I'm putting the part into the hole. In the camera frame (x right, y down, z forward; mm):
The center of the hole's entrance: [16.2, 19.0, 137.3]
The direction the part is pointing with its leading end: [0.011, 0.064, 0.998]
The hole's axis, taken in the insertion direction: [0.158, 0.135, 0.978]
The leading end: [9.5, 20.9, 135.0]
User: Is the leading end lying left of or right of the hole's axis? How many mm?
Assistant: Left, 6.3 mm

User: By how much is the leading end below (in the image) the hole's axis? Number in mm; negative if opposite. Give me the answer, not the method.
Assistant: 2.2

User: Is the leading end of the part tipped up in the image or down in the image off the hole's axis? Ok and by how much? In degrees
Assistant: Up, 4.2 degrees

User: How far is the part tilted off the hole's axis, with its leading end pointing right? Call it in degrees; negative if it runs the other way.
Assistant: -8.4
